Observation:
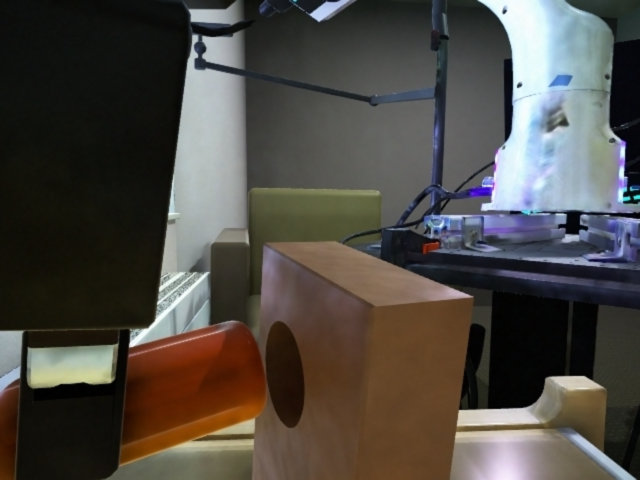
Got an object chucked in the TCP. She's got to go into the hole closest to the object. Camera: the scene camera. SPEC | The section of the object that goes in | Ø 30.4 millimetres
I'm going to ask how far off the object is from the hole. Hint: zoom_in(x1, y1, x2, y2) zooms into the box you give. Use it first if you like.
zoom_in(120, 230, 370, 480)
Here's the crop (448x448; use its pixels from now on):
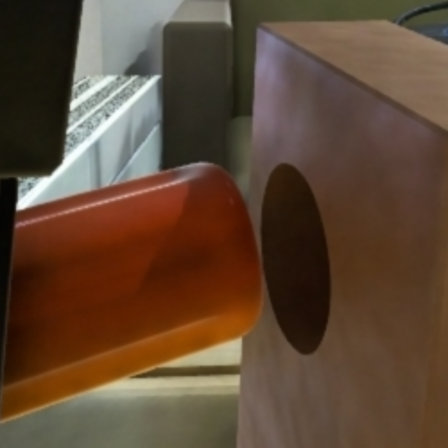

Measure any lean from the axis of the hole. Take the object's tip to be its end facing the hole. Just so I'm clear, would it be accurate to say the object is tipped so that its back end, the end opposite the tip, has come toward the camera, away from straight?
No

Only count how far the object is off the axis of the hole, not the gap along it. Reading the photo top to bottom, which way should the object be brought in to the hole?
Toward the bottom

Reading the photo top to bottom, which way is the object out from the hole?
Toward the top

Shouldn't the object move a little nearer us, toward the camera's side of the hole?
Yes

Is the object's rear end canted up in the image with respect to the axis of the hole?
no

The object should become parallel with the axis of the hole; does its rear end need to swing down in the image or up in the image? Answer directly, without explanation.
up

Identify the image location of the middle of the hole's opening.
x=292, y=256

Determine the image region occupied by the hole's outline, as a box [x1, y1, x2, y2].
[260, 163, 330, 354]

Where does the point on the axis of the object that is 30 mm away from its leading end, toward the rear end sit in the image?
x=64, y=293

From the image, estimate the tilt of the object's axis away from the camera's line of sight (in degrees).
78°

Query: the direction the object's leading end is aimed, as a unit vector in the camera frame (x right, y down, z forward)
[0.90, -0.18, 0.39]

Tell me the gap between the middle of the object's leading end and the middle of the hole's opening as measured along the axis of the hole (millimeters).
7.2 mm

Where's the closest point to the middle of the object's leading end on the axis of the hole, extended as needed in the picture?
x=252, y=262

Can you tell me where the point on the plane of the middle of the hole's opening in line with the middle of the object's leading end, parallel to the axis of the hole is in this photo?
x=281, y=234
